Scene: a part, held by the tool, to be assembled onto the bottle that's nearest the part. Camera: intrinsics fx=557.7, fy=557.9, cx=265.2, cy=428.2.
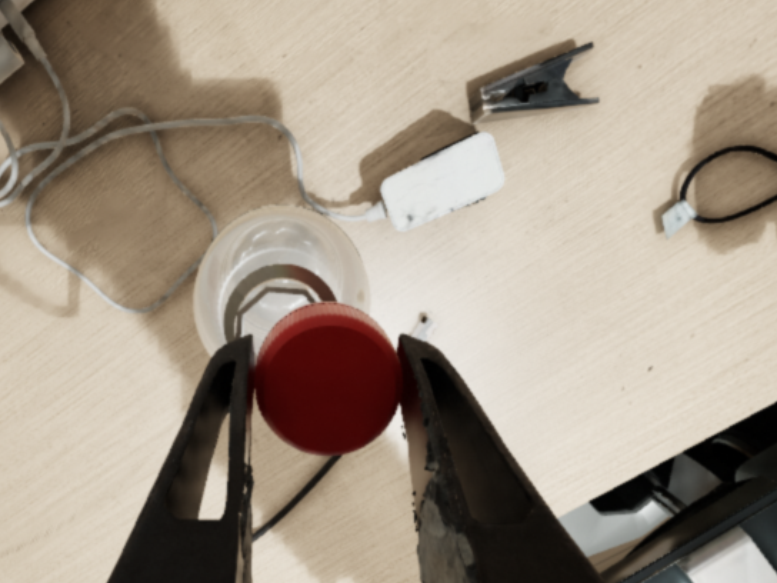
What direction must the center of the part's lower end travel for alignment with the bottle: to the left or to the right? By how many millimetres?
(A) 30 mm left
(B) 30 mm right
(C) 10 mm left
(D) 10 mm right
C
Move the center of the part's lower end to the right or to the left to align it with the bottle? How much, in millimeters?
10 mm left
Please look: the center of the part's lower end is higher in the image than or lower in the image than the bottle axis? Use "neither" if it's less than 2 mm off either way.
lower
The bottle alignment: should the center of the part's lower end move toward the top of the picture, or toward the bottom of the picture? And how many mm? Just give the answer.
4 mm up
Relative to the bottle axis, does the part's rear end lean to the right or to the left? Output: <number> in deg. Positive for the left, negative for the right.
2
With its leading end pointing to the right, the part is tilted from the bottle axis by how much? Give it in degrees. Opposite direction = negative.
2
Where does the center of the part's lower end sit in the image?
[325, 370]
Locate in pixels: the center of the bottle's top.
[282, 335]
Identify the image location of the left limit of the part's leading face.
[257, 369]
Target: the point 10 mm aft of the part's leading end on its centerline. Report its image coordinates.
[327, 382]
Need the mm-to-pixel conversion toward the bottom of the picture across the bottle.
3.9
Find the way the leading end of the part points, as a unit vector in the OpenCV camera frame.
[0.05, -0.35, 0.94]
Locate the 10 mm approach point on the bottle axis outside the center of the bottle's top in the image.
[282, 343]
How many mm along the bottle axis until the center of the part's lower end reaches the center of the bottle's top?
Unclear from nearly end-on: probably 7 to 22 mm. A look from the side would help.
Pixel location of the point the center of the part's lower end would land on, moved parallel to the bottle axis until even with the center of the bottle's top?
[319, 352]
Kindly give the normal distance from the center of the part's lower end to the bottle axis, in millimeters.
11
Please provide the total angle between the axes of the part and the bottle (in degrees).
2
